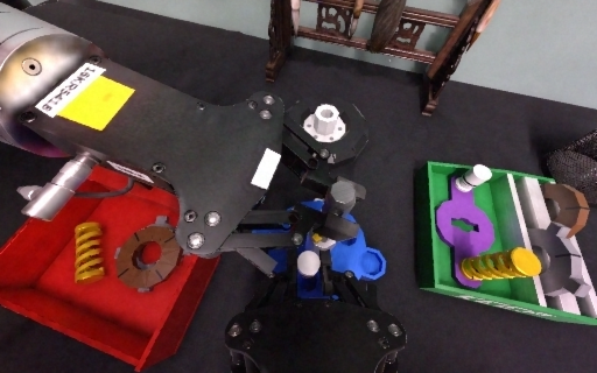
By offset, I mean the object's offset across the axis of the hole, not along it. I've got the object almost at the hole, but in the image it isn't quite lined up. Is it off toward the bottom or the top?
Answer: top
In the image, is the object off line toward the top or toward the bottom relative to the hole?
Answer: Toward the top
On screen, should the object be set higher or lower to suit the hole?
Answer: lower
